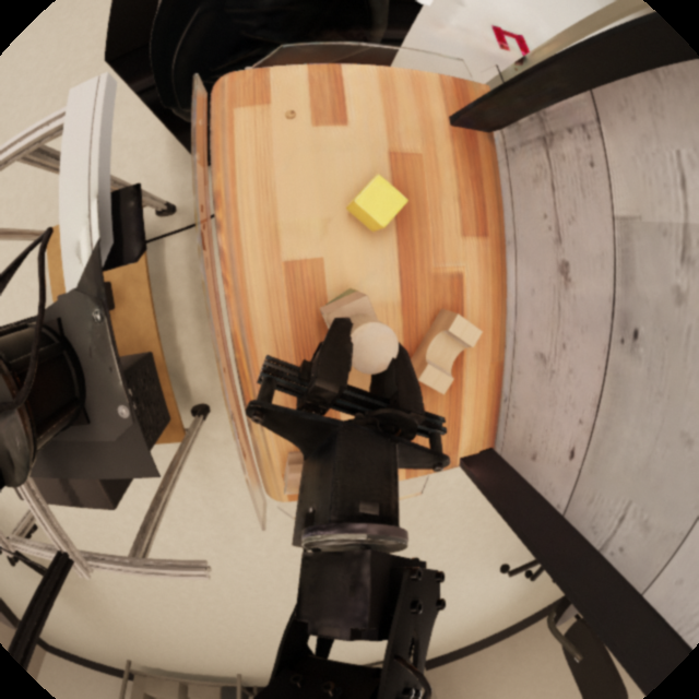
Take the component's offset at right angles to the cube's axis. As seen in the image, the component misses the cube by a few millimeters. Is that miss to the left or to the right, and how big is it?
To the right, 2 mm
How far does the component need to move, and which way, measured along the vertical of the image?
6 mm toward the top
